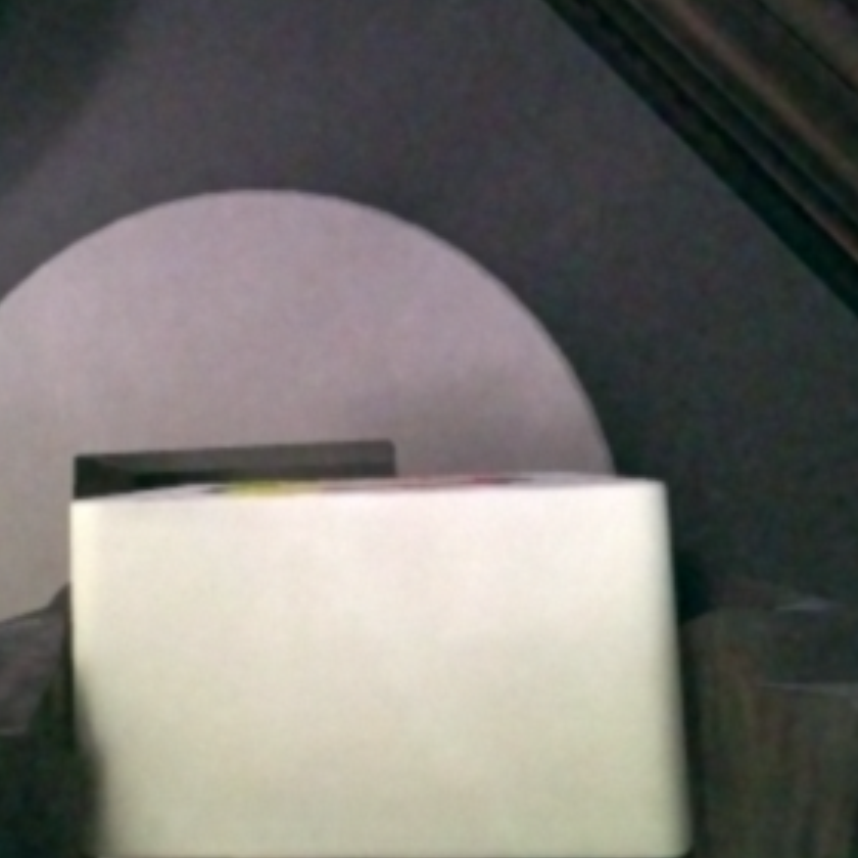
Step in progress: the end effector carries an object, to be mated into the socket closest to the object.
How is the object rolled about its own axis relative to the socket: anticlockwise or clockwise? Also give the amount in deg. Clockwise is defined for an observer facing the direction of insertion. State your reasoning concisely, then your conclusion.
Across its leading end, its midline runs from (192, 591) to (576, 582)
Matched to the socket, that would run from (192, 592) to (576, 581)
So it's rolled about 0°
Answer: 0°

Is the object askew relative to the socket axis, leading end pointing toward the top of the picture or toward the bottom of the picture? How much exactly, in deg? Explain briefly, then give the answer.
Leading end at (380, 587)
30 mm back along its center line: (375, 650)
If it were straight, that would be at (337, 591)
The difference has a component of 58.7 px toward the bottom of the picture
At about 15.51 px/mm, that's 58.7 / 15.51 = 3.8 mm
Its tail end leans asin(3.8 / 30) = 7° that way, so its leading end points toward the top of the picture
Answer: Up, 7°

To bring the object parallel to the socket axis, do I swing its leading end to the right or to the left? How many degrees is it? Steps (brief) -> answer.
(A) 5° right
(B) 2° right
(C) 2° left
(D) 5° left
Leading end at (380, 587)
30 mm back along its center line: (375, 650)
If it were straight, that would be at (337, 591)
The difference has a component of 36.2 px to the right
At about 14.96 px/mm, that's 36.2 / 14.96 = 2.4 mm
Its tail end leans asin(2.4 / 30) = 5° that way, so its leading end points to the left
Answer: A

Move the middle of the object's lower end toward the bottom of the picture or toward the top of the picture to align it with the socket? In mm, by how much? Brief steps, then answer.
Leading end at (380, 587), socket at (231, 545)
Gap along the axis ≈ 14.6 mm
Pushed straight in, it lands at (392, 586)
Its miss has a component of 40.7 px toward the bottom of the picture
Scale that way ≈ 9.15 px/mm
Offset = 40.7 / 9.15 = 4.4 mm
Answer: Up, 4.4 mm

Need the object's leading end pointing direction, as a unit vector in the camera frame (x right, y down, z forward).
[0.12, 0.09, 0.99]

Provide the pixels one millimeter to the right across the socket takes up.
8.5

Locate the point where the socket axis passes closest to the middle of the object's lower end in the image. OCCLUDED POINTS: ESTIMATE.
(196, 541)

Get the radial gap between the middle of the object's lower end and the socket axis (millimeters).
18.8 mm
